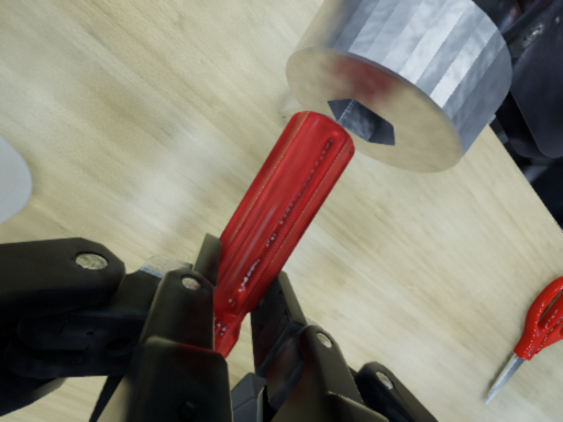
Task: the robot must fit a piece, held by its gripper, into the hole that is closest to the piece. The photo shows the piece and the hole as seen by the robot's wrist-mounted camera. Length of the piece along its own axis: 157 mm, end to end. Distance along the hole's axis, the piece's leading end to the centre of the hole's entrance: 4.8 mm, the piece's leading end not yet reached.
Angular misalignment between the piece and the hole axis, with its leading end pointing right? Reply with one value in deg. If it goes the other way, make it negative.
-1
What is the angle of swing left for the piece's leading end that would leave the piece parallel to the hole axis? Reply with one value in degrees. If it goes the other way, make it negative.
-1
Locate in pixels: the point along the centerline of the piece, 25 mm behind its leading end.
(297, 177)
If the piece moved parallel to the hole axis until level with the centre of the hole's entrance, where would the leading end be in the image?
(338, 111)
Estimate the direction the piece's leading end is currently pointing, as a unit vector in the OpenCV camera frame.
[0.52, -0.85, -0.08]
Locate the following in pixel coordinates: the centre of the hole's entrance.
(361, 123)
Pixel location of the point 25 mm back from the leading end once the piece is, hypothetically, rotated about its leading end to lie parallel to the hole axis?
(296, 176)
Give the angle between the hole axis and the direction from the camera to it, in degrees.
69
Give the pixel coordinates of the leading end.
(331, 121)
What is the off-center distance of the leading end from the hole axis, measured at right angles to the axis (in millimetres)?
10.1
